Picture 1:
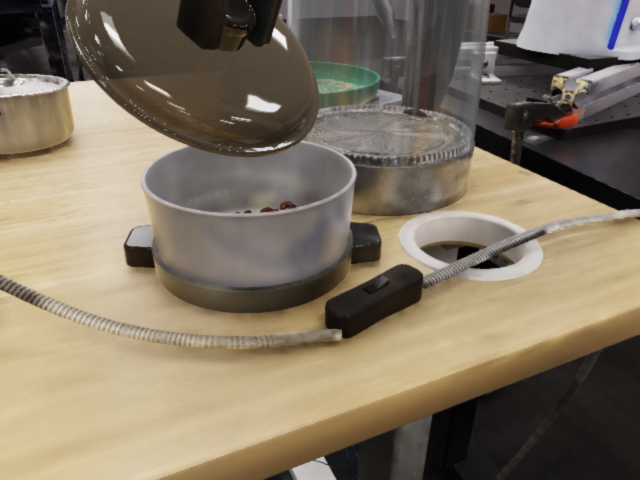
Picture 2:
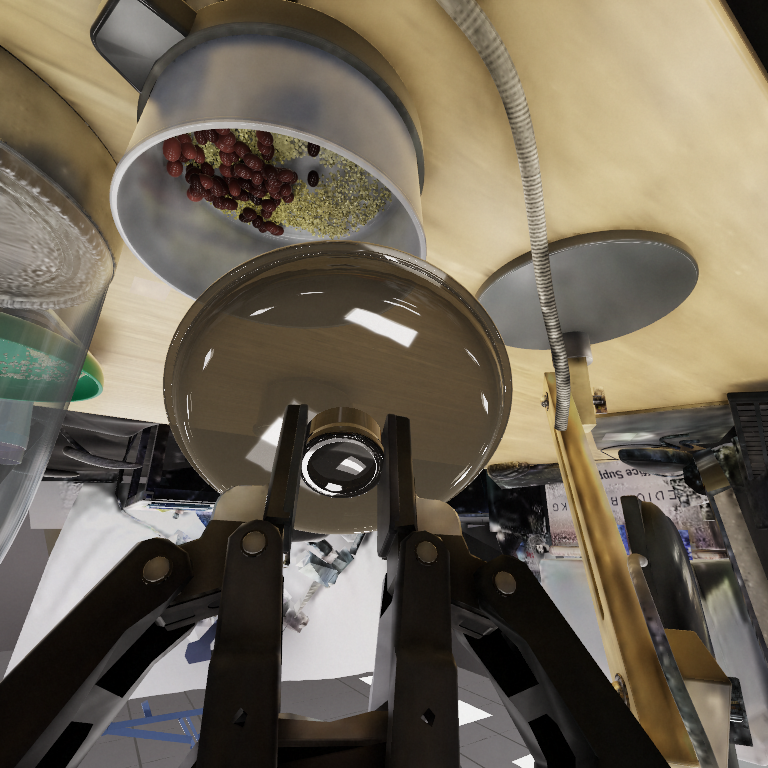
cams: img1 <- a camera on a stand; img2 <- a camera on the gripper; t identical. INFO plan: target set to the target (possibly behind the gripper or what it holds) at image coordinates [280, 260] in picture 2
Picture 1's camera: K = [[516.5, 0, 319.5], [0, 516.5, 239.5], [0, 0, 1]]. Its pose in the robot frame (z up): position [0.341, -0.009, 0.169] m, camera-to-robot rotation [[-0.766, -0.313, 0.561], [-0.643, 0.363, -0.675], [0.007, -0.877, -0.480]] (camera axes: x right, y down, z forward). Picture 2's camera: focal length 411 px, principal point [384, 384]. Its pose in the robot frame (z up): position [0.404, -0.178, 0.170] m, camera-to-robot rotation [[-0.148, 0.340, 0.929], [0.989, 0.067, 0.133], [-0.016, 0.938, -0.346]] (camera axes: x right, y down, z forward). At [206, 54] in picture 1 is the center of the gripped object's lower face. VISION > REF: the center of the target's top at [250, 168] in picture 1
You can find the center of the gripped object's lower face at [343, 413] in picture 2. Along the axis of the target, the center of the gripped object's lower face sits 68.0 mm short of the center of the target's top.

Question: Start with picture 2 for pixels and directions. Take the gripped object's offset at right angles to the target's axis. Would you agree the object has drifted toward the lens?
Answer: Yes
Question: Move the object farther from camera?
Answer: Yes
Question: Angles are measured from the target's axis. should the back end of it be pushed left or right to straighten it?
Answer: right
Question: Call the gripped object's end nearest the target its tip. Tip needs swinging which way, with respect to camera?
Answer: Toward the camera.
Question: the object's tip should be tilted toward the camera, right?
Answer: yes
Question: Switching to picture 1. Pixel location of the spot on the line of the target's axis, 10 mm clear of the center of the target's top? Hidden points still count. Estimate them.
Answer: [249, 152]
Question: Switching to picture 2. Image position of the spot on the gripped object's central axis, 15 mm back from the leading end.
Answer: [343, 439]
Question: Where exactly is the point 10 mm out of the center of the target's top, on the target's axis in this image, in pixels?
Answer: [278, 280]
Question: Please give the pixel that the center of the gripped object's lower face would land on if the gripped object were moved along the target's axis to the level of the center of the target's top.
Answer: [352, 257]
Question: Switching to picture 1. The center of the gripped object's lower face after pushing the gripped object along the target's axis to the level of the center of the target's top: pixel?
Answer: [218, 186]
